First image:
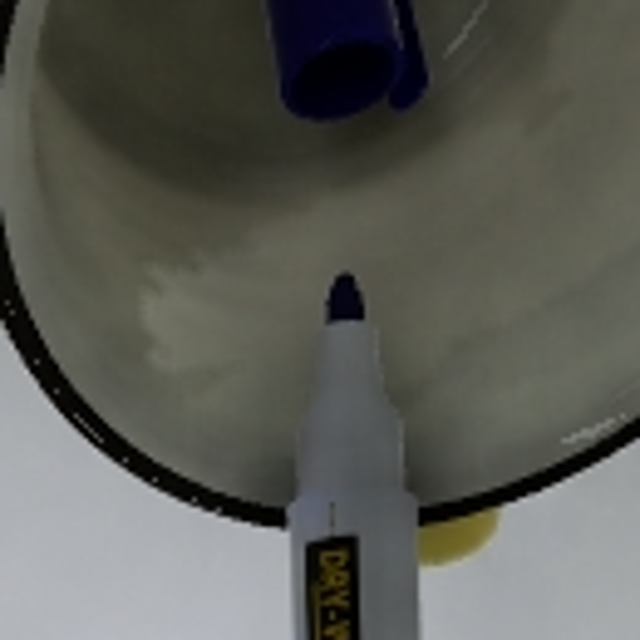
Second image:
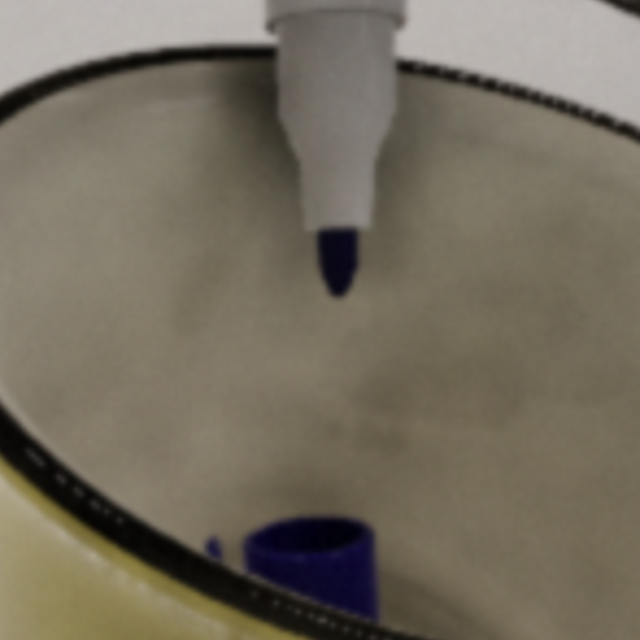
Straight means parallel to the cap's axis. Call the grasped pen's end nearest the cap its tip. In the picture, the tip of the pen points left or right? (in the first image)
right
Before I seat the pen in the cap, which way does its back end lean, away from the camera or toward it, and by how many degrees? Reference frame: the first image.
Away from the camera, by 3 degrees.
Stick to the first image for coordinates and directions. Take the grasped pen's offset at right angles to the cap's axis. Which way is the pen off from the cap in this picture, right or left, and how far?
Left, 4 mm
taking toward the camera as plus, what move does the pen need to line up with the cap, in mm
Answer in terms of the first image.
-4 mm
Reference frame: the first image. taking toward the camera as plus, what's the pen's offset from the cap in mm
+4 mm
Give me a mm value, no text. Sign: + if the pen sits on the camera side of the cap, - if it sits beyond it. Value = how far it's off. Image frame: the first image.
4
